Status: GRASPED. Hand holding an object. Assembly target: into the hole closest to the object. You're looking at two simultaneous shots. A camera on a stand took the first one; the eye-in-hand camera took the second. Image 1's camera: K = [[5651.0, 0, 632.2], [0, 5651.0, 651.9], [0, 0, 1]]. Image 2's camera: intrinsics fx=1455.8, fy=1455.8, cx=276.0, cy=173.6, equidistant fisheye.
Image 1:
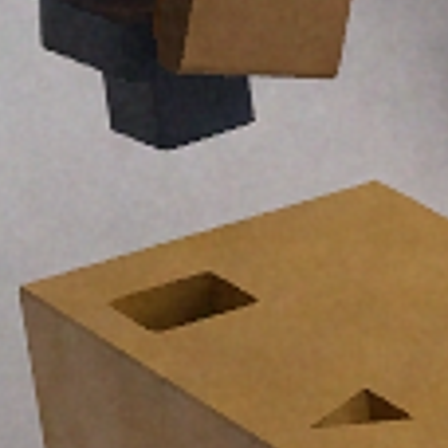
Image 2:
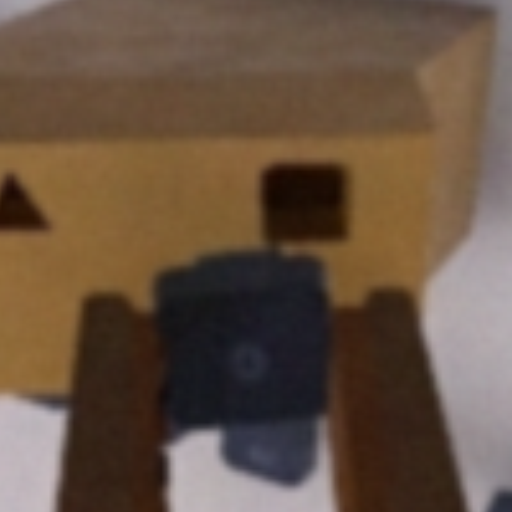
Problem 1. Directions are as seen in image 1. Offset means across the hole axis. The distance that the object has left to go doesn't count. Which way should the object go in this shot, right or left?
It should go left.
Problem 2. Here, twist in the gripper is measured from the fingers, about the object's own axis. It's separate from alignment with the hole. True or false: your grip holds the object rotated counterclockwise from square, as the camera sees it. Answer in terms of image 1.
True
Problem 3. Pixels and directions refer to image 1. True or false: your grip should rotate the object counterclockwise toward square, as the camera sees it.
False
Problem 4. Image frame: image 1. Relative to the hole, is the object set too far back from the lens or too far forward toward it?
Too far forward toward the lens, 7.6 mm.
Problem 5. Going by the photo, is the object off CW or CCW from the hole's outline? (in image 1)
It's off 6° CCW.
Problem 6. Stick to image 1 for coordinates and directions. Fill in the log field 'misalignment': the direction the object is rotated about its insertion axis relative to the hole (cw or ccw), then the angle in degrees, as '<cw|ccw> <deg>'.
ccw 6
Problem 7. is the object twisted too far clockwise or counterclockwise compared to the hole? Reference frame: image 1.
counterclockwise
